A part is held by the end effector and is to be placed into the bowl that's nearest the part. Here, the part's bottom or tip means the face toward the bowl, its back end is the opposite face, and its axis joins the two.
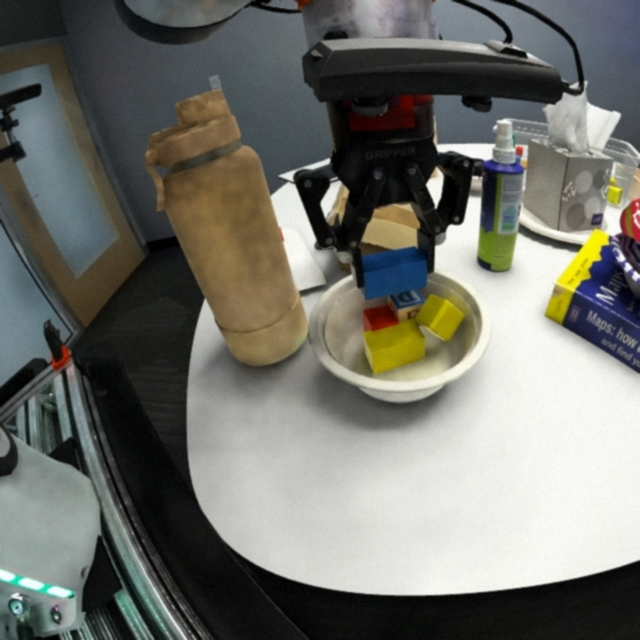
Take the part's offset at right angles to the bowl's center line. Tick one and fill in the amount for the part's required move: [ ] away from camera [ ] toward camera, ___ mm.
Toward camera, 36.6 mm
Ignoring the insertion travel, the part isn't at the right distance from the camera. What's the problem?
It's too far from the camera.
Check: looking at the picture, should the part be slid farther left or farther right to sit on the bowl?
Farther right
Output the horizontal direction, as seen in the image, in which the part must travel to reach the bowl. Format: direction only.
right
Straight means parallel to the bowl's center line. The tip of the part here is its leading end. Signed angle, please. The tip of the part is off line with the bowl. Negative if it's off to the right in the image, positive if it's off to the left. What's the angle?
3°
